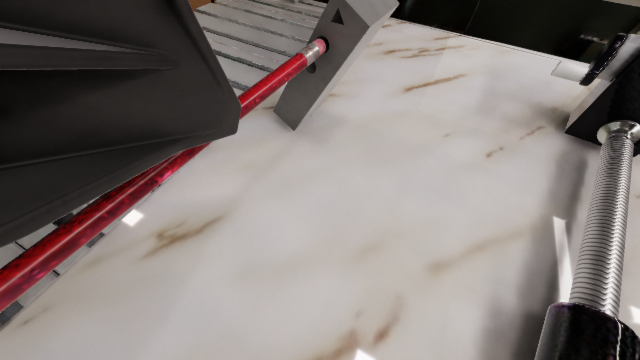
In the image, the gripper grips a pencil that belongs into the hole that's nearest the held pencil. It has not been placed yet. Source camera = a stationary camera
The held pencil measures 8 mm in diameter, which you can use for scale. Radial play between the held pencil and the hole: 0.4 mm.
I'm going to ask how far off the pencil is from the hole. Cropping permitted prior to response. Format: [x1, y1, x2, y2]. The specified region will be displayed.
[270, 10, 370, 110]
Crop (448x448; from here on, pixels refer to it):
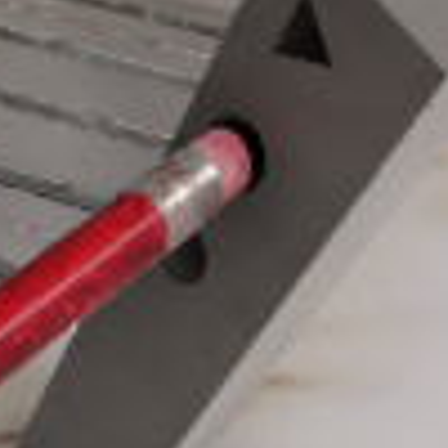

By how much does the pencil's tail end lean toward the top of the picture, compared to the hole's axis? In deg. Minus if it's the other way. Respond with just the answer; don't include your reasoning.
-1.5

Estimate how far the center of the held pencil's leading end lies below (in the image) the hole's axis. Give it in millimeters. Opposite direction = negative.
0

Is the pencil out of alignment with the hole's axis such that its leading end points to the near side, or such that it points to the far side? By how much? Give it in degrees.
near side, 2.1°
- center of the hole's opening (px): [234, 155]
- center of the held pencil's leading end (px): [229, 157]
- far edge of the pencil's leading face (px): [210, 171]
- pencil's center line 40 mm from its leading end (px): [23, 315]
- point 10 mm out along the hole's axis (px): [190, 186]
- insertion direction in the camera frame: [0.51, -0.66, 0.54]
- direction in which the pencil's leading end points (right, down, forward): [0.52, -0.69, 0.50]
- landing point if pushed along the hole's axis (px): [233, 155]
